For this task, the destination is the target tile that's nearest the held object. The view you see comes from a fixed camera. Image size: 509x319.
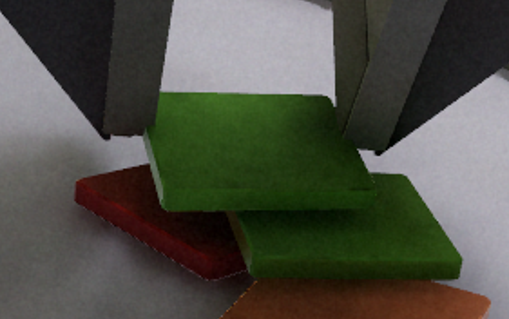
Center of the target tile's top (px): (337,210)
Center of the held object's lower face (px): (251,158)
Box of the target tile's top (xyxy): [216, 164, 466, 260]
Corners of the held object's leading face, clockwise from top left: (134,110), (326,113), (375,209), (162,213)
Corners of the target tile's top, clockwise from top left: (216,164), (407,172), (466,260), (253,257)
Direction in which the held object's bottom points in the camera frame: [-0.21, 0.88, 0.42]
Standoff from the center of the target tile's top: 2.6 mm
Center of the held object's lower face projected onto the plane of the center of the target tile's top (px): (249,177)
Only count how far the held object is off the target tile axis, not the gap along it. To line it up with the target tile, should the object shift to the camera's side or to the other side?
the camera's side
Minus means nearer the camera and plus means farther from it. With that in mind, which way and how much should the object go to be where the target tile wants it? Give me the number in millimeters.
-6.3 mm
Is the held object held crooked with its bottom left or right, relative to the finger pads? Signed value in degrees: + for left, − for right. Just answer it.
0
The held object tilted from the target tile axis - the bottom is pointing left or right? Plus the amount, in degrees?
1° right
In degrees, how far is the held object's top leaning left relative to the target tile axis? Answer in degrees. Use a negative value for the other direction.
+1
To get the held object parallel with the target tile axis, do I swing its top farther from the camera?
Yes
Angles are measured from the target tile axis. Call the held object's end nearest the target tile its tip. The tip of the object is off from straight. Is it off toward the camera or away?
away
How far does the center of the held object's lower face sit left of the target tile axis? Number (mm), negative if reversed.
+11.5
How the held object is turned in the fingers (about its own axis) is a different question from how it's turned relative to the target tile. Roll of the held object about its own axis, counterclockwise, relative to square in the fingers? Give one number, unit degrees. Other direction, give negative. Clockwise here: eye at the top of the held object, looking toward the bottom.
+7
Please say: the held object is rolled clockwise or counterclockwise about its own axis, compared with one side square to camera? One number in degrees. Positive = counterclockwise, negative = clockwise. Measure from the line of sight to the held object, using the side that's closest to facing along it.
+14
